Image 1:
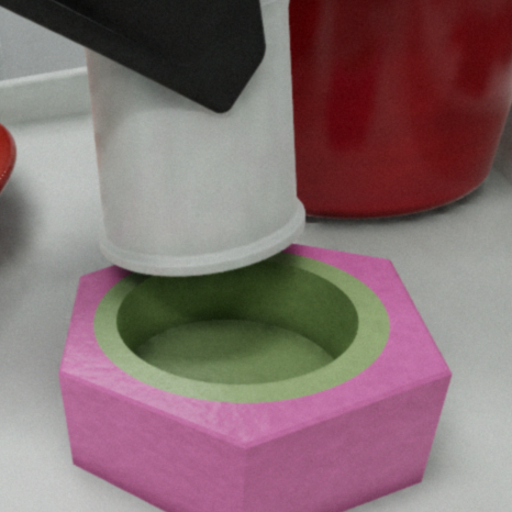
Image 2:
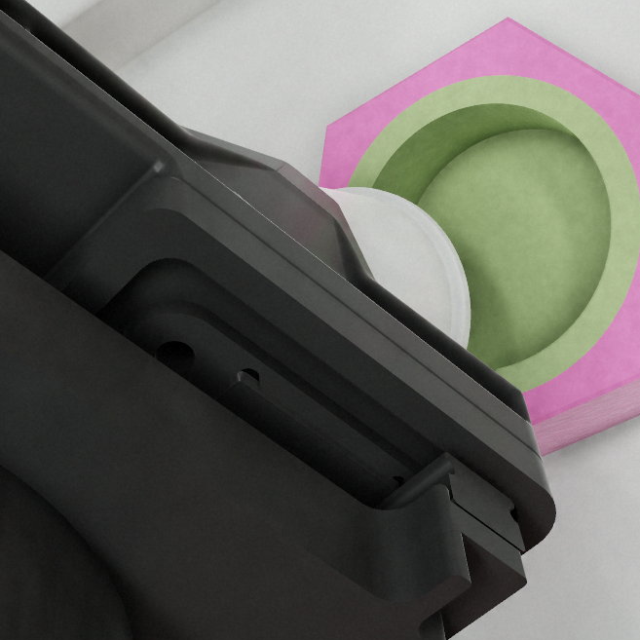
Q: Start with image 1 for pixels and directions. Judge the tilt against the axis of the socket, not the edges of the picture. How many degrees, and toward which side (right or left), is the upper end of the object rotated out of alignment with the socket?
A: 4° to the left

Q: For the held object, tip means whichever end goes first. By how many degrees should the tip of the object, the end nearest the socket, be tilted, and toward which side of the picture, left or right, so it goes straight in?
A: 4° to the left

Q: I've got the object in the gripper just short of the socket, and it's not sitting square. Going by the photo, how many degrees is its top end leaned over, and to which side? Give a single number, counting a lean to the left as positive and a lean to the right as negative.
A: 4°

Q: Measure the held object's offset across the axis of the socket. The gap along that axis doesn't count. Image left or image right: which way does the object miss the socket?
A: Image left

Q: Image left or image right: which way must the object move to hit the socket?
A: Image right

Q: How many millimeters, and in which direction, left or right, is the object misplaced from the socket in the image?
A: 7.0 mm, left

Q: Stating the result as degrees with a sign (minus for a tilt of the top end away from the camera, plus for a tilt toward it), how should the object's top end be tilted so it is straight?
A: +2°

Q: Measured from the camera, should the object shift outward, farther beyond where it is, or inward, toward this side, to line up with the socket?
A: Inward
